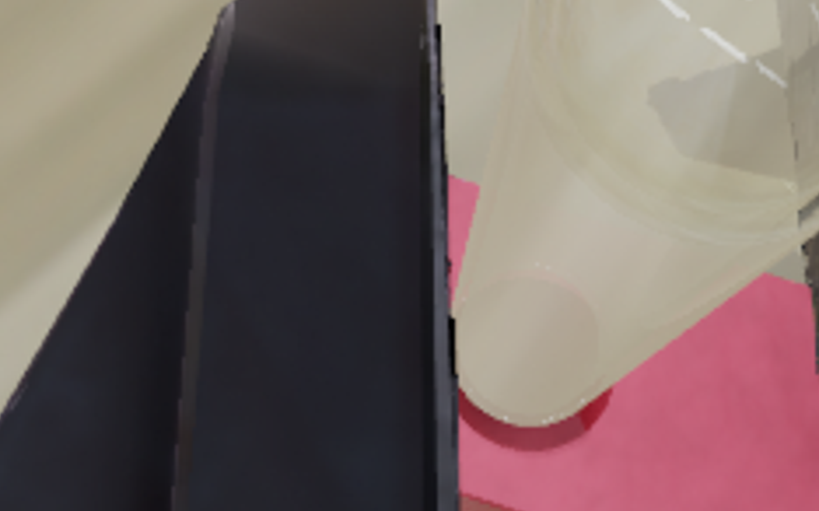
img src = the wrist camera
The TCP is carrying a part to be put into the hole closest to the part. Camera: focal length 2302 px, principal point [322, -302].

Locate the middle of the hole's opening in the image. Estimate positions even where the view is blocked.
[527, 362]
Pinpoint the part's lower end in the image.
[528, 341]
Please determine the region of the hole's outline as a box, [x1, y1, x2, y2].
[440, 277, 615, 451]
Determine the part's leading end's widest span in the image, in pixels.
170 px
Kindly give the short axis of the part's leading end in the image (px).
162 px
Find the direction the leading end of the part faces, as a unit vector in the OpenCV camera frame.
[0.04, 0.33, 0.94]
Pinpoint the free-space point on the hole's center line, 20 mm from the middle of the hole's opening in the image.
[543, 292]
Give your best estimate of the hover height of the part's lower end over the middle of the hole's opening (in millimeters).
4.4 mm
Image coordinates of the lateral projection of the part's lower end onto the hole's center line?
[531, 348]
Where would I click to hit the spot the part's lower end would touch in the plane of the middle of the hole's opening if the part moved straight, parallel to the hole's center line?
[525, 355]
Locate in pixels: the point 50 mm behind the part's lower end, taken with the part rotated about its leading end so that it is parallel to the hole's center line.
[573, 130]
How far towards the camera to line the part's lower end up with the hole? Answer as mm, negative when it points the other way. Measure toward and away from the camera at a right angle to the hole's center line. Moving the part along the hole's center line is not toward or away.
0.6
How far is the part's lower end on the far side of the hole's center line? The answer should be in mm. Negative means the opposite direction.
0.6
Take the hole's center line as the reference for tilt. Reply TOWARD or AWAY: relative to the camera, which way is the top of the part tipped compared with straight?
TOWARD
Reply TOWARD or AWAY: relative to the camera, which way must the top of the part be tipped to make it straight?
AWAY
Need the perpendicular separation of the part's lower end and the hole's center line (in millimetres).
0.7 mm
